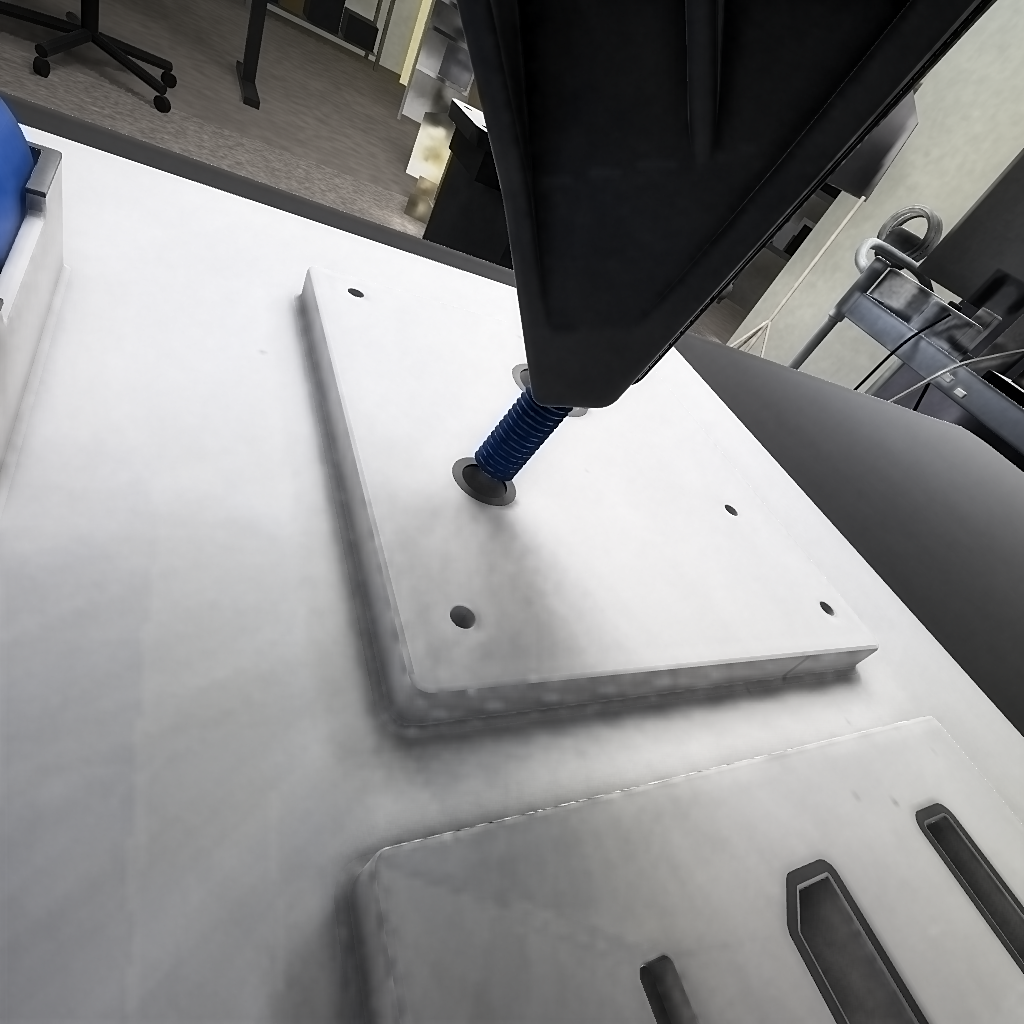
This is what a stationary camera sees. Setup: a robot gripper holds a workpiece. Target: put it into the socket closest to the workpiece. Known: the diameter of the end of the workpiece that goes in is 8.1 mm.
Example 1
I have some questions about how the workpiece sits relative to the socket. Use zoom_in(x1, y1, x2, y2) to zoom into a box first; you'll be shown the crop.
zoom_in(430, 400, 590, 560)
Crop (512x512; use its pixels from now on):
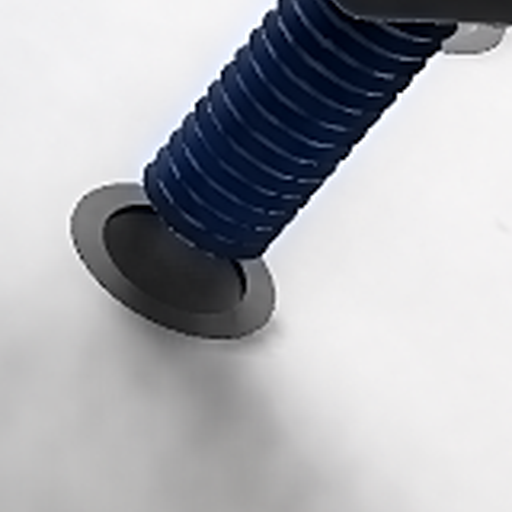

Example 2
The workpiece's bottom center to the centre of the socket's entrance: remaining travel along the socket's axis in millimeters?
3 mm

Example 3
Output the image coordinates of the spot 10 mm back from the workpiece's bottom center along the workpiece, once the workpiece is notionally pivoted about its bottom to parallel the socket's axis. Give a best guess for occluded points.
(282, 71)

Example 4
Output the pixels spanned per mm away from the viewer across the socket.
10.1

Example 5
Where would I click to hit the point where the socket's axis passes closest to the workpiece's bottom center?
(200, 214)

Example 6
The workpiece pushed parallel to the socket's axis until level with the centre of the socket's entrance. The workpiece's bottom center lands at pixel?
(178, 255)

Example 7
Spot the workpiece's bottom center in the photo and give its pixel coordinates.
(203, 211)

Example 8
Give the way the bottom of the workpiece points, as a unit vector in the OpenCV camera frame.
[-0.56, 0.62, 0.54]

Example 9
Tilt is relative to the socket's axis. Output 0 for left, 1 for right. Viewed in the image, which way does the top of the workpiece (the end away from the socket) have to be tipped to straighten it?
0

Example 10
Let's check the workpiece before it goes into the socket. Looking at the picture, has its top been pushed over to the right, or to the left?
Right
